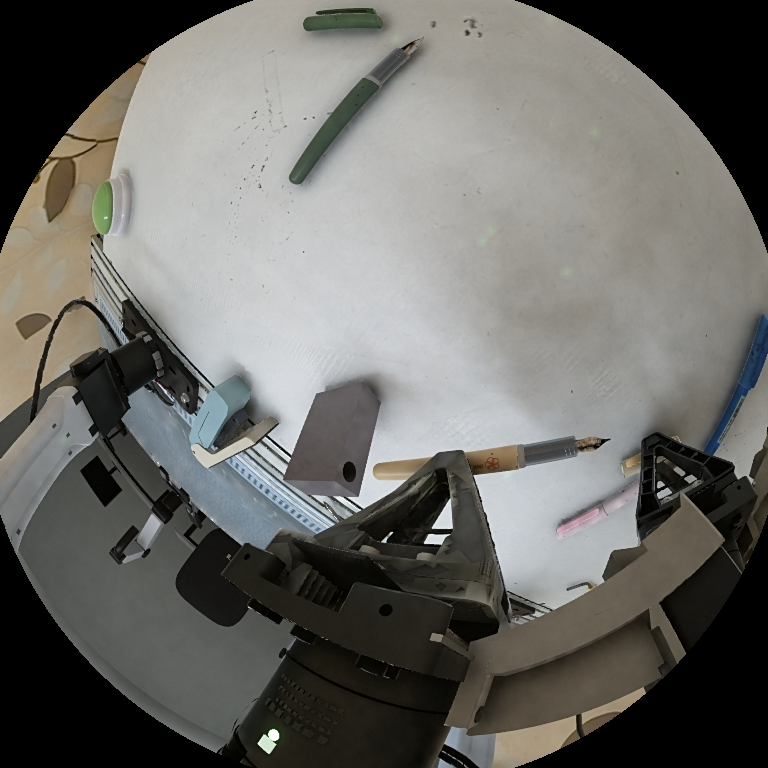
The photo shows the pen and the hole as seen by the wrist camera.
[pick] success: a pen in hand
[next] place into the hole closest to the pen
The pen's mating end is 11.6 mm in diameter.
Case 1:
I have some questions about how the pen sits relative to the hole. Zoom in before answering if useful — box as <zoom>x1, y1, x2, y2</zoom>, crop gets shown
<zoom>310, 400, 430, 520</zoom>
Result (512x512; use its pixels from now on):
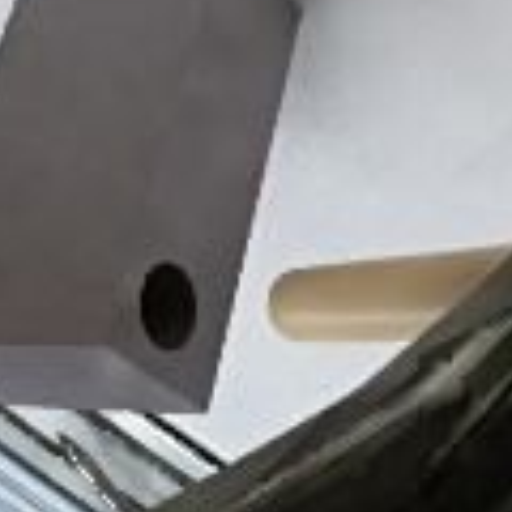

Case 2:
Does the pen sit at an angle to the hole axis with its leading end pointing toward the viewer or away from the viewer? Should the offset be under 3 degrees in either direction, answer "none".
none

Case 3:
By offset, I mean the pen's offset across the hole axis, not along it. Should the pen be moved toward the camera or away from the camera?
toward the camera

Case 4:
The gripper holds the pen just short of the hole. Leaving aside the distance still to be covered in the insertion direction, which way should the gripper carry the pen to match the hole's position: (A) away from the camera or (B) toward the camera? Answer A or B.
B

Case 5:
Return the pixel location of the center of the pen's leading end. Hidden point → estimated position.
(275, 306)

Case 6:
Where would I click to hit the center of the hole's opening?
(168, 306)

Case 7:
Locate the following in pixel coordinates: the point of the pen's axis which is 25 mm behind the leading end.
(441, 295)

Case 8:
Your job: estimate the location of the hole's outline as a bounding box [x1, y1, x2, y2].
[139, 261, 196, 351]

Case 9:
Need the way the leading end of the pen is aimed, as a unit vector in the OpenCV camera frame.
[-0.85, 0.21, 0.48]

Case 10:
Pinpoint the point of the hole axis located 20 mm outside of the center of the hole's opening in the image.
(293, 301)

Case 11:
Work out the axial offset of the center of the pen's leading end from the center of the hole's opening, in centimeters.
1.16 cm

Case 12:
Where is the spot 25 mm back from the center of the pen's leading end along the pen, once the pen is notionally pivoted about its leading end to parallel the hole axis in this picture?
(441, 296)

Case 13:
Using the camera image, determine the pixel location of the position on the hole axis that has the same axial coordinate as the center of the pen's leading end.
(238, 303)

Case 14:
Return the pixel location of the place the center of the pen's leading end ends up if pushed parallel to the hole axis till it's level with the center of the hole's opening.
(207, 309)
